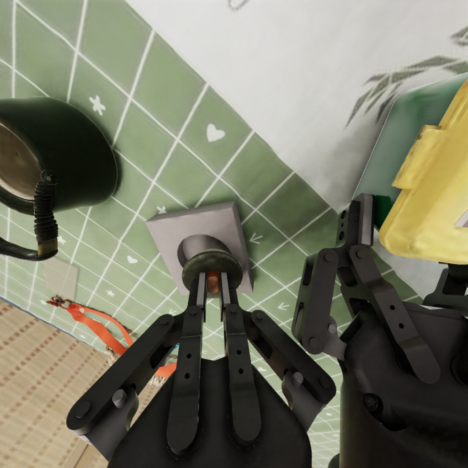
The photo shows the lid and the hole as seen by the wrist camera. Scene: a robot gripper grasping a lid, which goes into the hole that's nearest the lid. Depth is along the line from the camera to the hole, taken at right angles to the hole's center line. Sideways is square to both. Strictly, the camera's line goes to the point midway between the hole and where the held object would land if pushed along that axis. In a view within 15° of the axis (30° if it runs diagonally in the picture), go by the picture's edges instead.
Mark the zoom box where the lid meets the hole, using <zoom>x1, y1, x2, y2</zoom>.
<zoom>180, 180, 310, 310</zoom>
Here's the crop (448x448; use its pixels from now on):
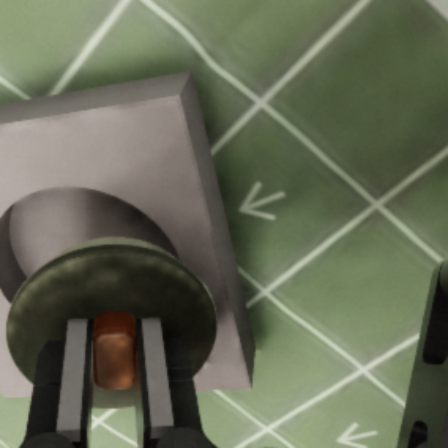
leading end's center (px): (113, 303)
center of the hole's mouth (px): (86, 275)
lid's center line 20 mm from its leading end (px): (113, 352)
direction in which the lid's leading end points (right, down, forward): [-0.11, -0.49, 0.87]
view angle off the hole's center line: 42°
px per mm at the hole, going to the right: 3.2
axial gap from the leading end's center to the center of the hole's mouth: 7.6 mm
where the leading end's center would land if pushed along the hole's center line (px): (120, 288)

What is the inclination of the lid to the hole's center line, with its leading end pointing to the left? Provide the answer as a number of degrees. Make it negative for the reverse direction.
15

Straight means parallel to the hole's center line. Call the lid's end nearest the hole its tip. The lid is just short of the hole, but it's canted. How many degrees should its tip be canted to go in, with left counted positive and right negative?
-15°
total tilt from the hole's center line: 16°
